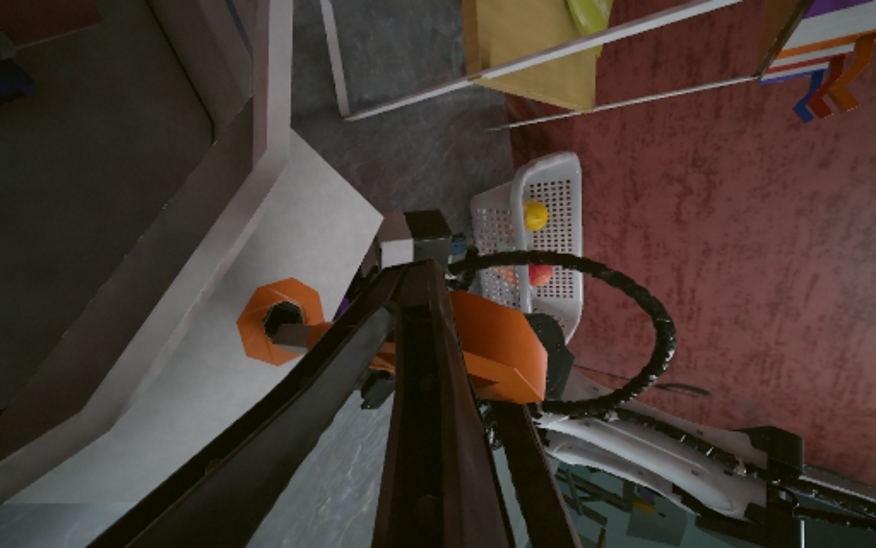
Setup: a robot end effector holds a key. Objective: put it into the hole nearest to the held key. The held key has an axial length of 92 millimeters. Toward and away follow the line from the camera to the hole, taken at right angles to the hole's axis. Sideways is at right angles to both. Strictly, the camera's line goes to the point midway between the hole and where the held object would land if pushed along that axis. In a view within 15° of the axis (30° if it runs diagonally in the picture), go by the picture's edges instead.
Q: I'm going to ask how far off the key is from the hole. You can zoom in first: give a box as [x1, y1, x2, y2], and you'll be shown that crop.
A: [180, 250, 360, 430]
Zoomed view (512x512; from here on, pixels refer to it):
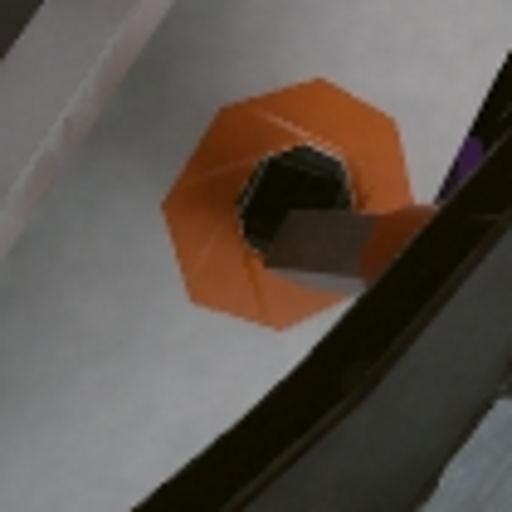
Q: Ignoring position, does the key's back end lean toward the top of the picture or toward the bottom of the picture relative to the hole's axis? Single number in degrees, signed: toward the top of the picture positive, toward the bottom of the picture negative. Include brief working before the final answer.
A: Leading end at (289, 249)
10 mm back along its center line: (338, 253)
If it were straight, that would be at (328, 266)
The difference has a component of 16.1 px toward the top of the picture
At about 8.71 px/mm, that's 16.1 / 8.71 = 1.8 mm
Its back end leans asin(1.8 / 10) = 10° that way, so its leading end points toward the bottom of the picture
Answer: +10
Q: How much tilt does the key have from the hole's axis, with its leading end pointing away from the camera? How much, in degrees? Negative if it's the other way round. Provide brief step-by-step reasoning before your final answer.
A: Leading end at (289, 249)
10 mm back along its center line: (338, 253)
If it were straight, that would be at (328, 266)
The difference has a component of 3.2 px further from the camera
At about 7.21 px/mm, that's 3.2 / 7.21 = 0.4 mm
Its back end leans asin(0.4 / 10) = 2° that way, so its leading end points nearer to the camera
Answer: -2
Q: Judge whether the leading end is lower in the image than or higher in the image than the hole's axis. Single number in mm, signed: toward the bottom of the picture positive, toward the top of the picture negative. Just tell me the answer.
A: +5.8
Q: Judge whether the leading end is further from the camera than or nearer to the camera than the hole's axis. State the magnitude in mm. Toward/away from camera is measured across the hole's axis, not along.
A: 1.4 mm nearer
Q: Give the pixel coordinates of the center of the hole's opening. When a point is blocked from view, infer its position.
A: (301, 204)
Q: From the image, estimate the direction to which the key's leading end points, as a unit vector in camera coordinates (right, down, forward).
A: [-0.85, 0.05, 0.52]
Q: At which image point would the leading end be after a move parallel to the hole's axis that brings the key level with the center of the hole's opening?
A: (270, 240)
